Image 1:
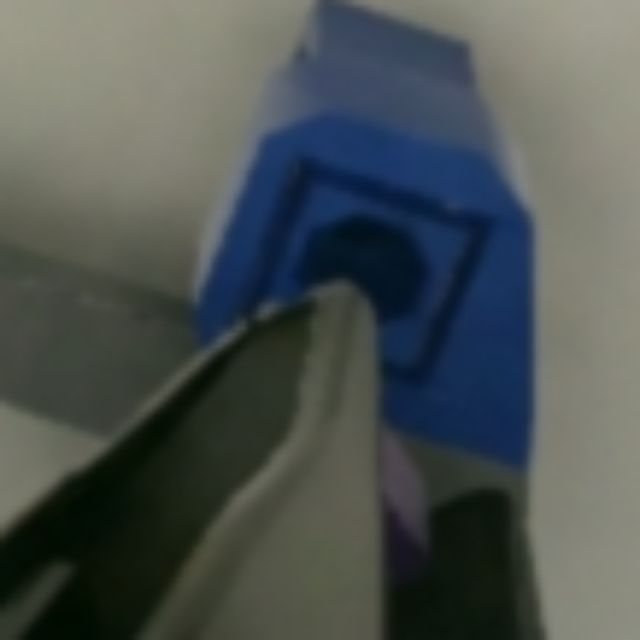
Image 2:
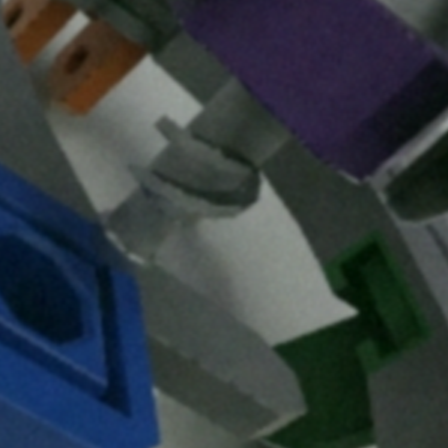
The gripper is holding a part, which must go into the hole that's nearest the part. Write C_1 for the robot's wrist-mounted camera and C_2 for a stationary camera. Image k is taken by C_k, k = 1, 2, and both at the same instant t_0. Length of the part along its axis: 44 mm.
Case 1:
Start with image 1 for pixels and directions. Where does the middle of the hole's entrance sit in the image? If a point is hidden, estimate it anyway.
(361, 277)

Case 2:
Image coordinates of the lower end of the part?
(280, 322)

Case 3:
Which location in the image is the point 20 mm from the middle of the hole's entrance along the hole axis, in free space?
(362, 381)

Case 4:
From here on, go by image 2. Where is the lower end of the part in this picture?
(108, 254)

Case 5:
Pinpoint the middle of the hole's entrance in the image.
(39, 282)

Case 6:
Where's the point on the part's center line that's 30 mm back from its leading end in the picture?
(342, 29)

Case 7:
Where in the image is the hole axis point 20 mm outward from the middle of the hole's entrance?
(195, 149)

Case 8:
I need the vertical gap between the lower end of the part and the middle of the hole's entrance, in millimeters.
3 mm

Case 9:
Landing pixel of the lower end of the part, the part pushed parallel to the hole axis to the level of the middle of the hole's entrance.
(85, 274)

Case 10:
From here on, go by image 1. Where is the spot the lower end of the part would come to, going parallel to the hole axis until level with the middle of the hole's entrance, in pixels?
(281, 305)

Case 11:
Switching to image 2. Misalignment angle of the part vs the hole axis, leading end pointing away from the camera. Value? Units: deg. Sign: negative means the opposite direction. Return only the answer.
-2

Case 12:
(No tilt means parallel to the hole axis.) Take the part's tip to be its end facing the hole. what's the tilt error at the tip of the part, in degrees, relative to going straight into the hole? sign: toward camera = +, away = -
+2°

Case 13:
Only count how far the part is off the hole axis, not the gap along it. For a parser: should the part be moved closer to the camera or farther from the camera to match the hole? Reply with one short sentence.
It should be moved closer to the camera.

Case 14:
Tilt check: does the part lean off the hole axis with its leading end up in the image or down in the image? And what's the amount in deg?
down, 4 degrees
